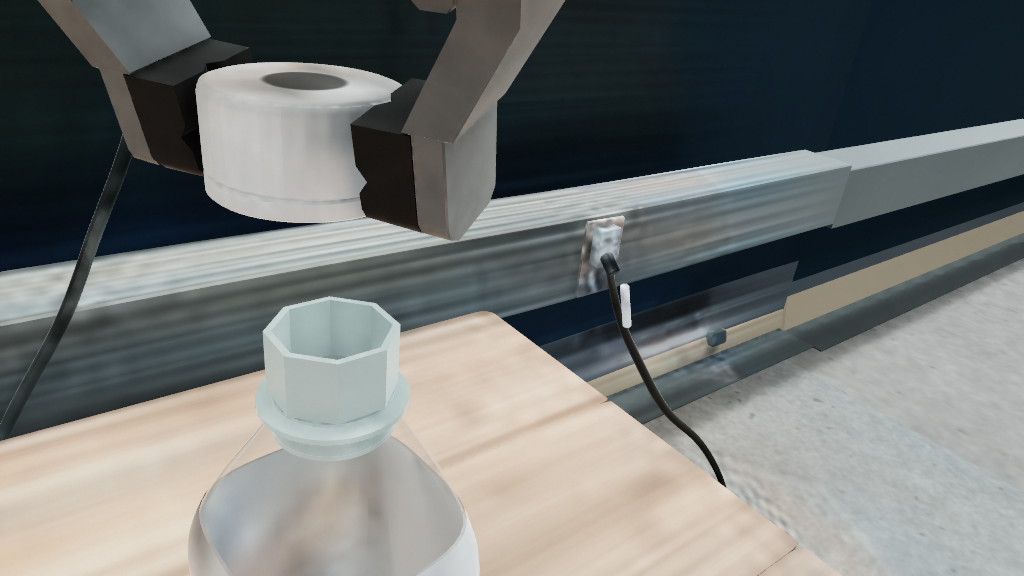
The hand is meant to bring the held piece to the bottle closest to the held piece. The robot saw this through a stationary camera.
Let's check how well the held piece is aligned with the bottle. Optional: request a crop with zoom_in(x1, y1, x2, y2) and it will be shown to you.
zoom_in(190, 70, 670, 550)
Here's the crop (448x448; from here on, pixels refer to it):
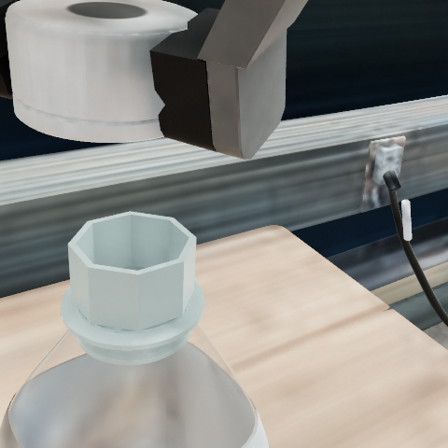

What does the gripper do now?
Shift the held piece 4 mm right and 8 mm away from the camera. Then guide it straight on.

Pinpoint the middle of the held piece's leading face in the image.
[110, 109]

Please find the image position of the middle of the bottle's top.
[134, 240]

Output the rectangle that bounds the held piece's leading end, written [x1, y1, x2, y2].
[14, 82, 199, 143]

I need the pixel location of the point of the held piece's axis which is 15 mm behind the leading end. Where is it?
[108, 24]

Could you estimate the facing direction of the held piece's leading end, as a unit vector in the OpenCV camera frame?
[-0.10, 0.89, 0.45]

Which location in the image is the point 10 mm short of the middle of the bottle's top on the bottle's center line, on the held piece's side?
[133, 198]

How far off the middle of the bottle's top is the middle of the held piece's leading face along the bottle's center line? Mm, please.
32 mm

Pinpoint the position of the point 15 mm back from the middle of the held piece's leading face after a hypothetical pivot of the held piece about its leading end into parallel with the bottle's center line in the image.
[108, 24]

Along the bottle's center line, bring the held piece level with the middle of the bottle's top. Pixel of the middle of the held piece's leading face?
[115, 261]

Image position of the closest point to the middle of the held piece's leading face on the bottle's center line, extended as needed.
[132, 95]

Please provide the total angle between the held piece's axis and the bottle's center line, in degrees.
0°
